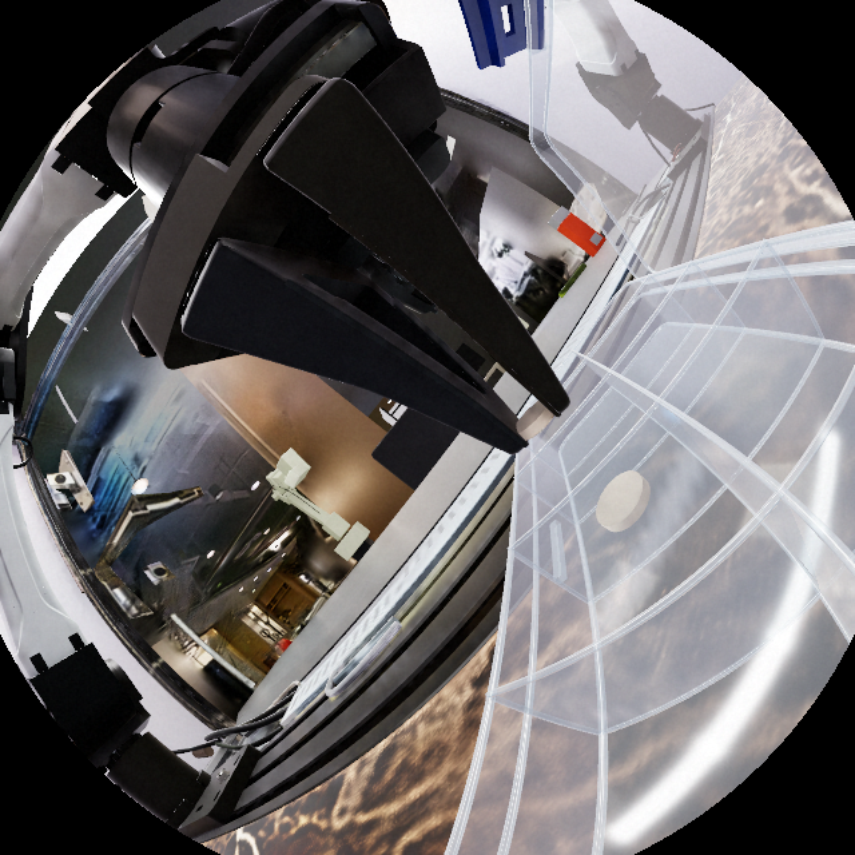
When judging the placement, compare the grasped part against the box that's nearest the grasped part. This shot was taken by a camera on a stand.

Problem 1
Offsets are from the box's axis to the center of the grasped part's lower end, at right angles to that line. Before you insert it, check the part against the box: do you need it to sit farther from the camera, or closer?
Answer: Farther
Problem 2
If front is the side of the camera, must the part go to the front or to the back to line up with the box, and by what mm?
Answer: To the back, 2.8 mm.
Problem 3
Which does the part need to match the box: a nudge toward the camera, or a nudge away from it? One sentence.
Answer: It needs a nudge away from the camera.
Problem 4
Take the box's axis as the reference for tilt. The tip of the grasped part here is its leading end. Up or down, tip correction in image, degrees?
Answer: Up 6°
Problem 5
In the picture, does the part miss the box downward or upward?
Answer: It misses downward in the picture.
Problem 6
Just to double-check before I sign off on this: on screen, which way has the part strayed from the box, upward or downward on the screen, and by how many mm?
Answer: Downward, 4.8 mm
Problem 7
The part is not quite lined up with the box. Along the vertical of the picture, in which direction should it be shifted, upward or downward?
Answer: Upward
